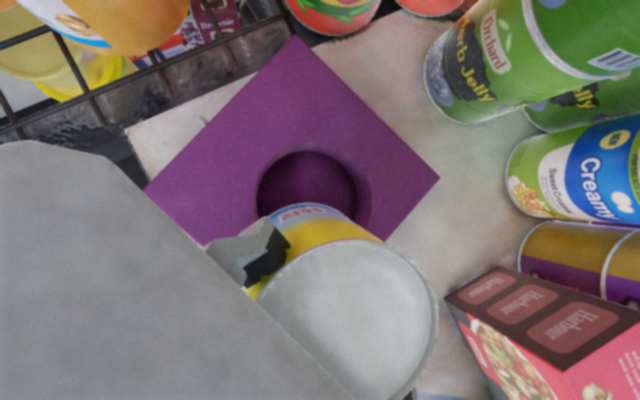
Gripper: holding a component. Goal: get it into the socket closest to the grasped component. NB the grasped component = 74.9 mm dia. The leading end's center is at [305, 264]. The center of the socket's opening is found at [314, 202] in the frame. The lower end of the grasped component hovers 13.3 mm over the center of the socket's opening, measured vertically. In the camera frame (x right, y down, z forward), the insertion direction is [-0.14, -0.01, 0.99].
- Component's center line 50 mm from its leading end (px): [327, 303]
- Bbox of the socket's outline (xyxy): [253, 142, 371, 261]
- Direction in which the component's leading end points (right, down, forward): [-0.24, -0.16, 0.96]
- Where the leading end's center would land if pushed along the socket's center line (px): [303, 260]

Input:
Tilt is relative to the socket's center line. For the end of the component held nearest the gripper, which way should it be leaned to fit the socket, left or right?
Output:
left

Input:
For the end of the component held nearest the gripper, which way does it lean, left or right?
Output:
right

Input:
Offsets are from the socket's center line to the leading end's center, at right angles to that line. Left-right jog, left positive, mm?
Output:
-7 mm

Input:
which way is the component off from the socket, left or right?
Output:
left

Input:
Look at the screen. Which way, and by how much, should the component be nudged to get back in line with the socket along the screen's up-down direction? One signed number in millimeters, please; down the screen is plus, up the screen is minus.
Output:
-37 mm

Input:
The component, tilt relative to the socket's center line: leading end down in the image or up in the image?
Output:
Up
